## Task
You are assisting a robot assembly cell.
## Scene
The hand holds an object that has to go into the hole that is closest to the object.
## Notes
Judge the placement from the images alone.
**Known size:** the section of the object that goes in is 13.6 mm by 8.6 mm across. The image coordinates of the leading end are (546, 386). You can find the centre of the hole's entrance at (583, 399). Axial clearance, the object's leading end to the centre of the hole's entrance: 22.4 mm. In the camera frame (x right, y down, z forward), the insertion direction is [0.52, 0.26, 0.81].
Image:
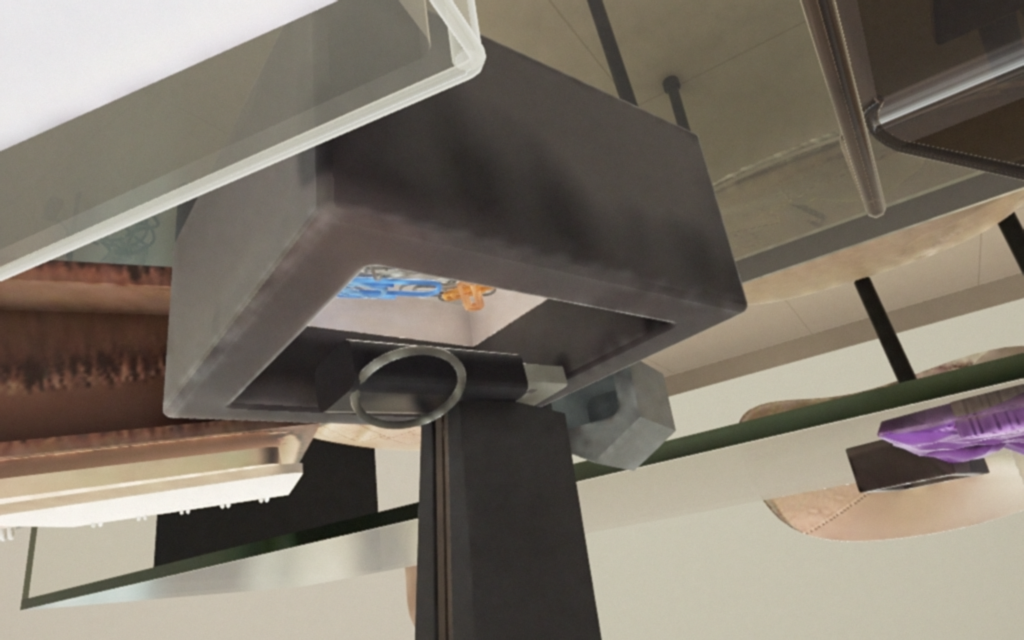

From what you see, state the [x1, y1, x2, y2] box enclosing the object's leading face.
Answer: [525, 365, 568, 407]
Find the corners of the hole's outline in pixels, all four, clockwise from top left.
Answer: (548, 384), (611, 365), (620, 415), (555, 431)
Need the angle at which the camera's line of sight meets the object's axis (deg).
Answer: 47.0
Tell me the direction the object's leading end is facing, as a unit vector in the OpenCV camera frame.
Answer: [0.76, 0.10, 0.64]
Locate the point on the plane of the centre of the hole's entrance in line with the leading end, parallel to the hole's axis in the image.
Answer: (592, 404)
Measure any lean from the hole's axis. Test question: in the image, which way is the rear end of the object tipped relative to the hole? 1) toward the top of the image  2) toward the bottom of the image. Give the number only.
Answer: 2
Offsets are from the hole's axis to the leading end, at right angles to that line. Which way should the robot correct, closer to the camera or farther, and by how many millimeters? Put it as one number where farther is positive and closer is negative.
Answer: +2.7 mm
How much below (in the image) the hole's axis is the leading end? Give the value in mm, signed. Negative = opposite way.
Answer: +0.3
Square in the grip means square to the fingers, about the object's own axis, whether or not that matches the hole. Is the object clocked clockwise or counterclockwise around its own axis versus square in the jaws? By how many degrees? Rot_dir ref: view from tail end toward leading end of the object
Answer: 1.7° counterclockwise
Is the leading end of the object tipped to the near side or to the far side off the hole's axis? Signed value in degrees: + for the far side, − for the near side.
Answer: -14.8
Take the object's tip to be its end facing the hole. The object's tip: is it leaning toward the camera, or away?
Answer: toward
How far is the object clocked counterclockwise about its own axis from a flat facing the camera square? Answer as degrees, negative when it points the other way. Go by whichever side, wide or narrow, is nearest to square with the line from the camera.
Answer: +24.6
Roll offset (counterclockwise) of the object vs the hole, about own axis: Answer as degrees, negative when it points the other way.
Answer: +5.8
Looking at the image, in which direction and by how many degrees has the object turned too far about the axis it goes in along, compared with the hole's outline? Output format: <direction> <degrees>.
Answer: counterclockwise 5.8
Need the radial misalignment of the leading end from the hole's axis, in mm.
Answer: 2.7
